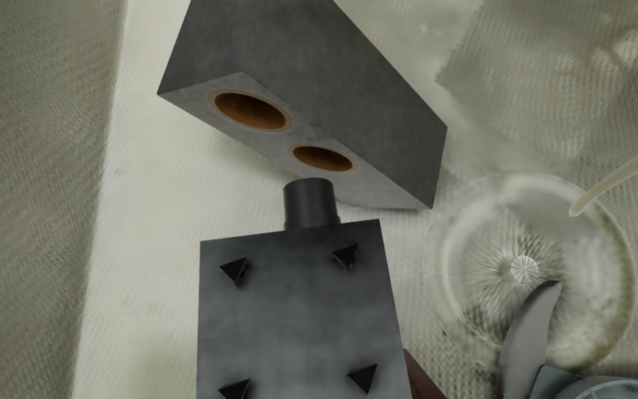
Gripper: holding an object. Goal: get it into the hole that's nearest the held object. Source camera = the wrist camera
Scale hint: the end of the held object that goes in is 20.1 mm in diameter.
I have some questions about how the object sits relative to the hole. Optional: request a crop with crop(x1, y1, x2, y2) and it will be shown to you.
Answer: crop(210, 110, 380, 280)
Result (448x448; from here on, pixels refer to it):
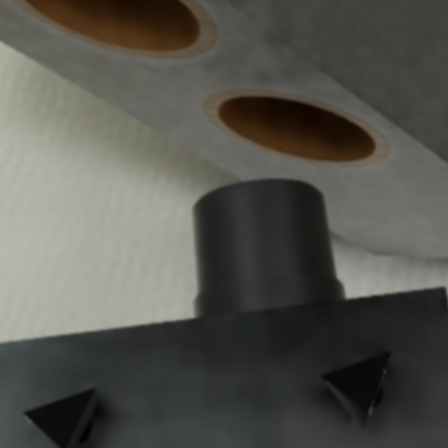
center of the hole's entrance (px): (296, 130)
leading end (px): (256, 198)
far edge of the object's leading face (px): (253, 216)
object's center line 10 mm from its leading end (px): (265, 272)
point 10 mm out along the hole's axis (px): (278, 199)
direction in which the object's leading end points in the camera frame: [-0.12, -0.96, 0.25]
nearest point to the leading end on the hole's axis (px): (275, 211)
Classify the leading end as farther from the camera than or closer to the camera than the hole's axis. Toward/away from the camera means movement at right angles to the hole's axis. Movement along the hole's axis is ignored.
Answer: closer
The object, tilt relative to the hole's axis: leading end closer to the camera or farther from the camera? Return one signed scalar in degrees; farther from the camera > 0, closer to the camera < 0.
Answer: +2
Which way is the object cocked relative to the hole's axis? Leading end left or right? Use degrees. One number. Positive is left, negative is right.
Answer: +20
